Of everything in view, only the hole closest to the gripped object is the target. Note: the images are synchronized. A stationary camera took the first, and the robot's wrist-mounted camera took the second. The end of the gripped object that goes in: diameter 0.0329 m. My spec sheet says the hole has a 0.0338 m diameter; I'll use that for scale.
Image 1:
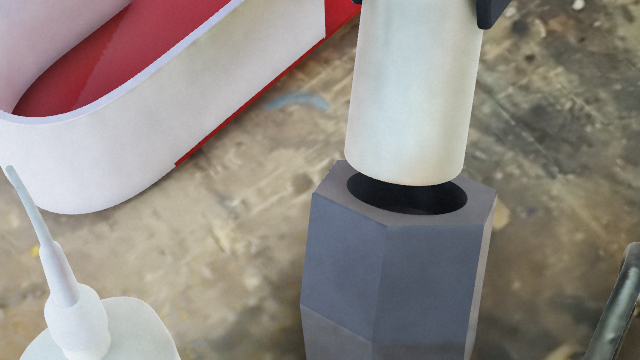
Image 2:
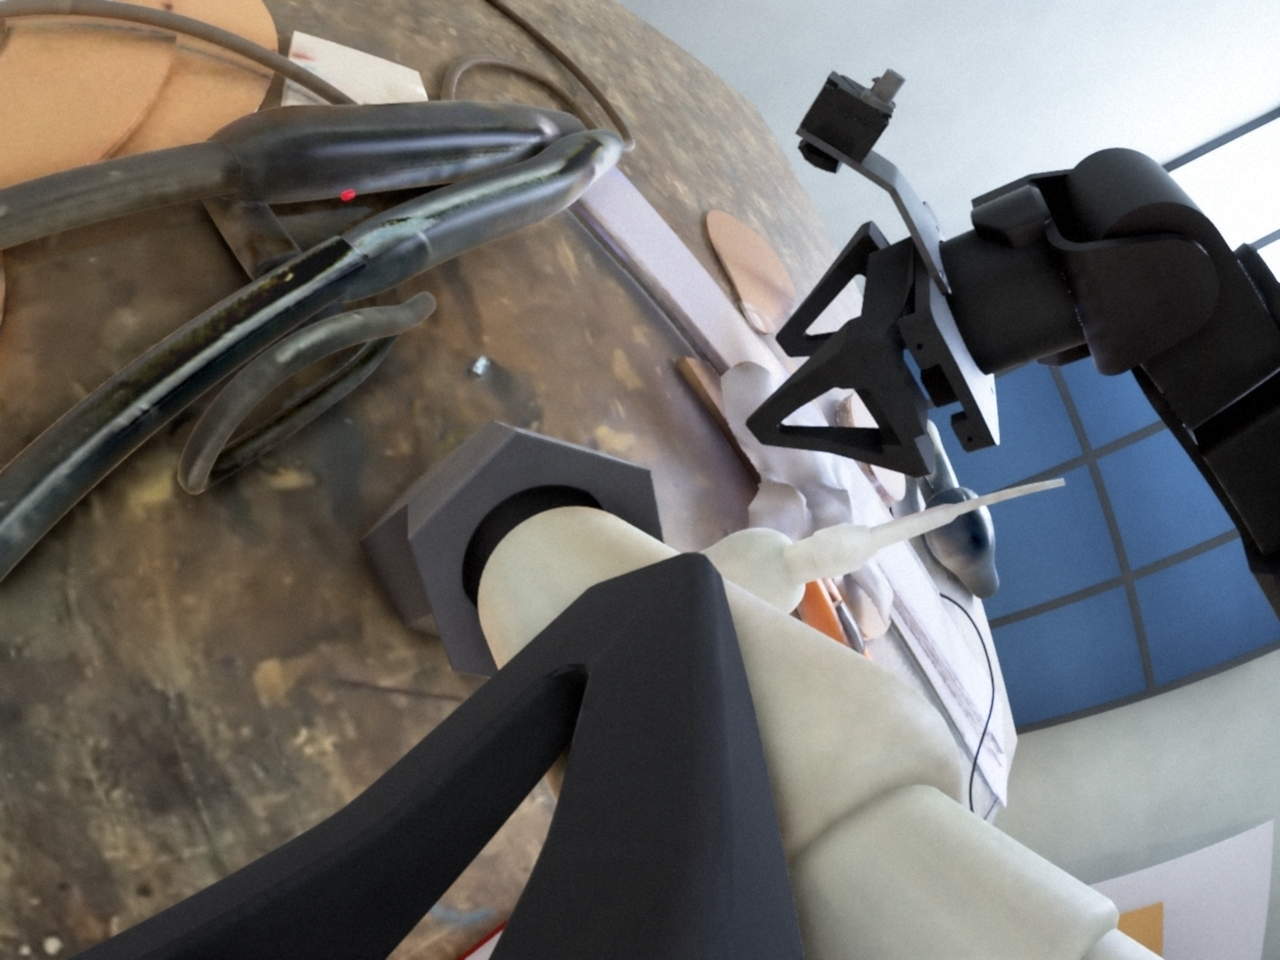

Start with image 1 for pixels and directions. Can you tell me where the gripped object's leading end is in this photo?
(402, 164)
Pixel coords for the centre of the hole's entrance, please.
(407, 190)
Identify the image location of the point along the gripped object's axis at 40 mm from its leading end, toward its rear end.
(421, 26)
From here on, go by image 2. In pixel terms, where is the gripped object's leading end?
(567, 594)
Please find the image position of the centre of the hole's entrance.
(551, 573)
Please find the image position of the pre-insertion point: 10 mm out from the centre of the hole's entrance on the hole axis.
(564, 590)
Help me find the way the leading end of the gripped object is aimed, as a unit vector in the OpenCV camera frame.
[-0.38, -0.14, 0.91]
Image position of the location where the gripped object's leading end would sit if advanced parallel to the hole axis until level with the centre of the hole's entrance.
(557, 582)
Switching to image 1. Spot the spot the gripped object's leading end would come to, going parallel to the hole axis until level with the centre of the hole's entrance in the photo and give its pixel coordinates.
(399, 188)
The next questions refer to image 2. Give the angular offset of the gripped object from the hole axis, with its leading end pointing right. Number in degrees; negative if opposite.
-1
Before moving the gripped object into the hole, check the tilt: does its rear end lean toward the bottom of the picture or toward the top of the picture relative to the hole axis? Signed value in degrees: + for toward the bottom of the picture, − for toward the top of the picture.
-1
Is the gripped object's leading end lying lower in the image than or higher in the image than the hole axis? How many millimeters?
lower, 2 mm
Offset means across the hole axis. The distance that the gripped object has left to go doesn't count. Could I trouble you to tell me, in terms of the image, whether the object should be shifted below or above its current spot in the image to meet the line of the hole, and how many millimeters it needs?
Above, 2 mm
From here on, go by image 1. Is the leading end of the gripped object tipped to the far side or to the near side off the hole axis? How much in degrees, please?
far side, 1°
